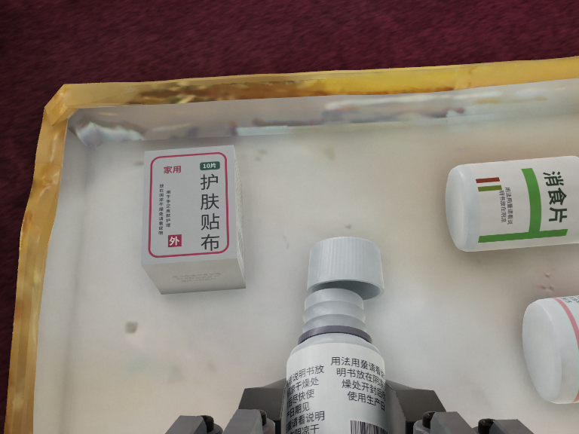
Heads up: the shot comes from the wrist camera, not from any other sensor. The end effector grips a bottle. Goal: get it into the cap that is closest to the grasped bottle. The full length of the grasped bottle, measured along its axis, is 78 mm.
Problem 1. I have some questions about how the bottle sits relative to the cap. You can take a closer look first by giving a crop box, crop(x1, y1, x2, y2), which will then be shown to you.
crop(260, 204, 490, 434)
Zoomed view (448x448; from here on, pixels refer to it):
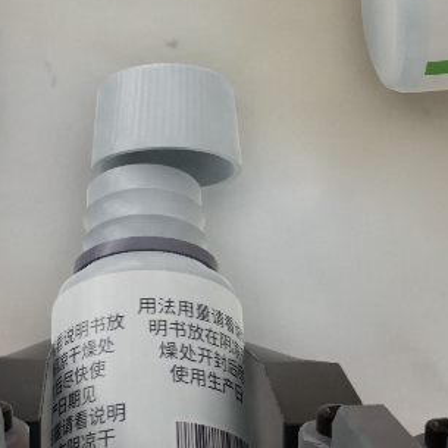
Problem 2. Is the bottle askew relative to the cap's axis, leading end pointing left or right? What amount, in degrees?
0.9° left
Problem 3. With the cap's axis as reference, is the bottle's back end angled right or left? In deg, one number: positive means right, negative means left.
0.9
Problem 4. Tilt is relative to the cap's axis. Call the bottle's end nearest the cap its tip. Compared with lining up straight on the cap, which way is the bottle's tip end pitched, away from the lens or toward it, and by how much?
Away from the lens, 13.9°
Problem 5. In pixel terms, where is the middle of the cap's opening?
[166, 170]
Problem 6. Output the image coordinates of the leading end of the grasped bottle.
[143, 194]
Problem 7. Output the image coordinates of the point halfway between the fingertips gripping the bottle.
[145, 356]
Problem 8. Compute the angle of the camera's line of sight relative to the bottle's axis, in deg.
59.5
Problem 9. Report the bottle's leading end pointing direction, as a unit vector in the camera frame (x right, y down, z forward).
[0.02, -0.79, 0.62]
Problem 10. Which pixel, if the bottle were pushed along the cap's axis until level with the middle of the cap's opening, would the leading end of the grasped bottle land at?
[143, 170]
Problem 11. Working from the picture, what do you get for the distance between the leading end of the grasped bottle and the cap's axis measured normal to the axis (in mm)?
4
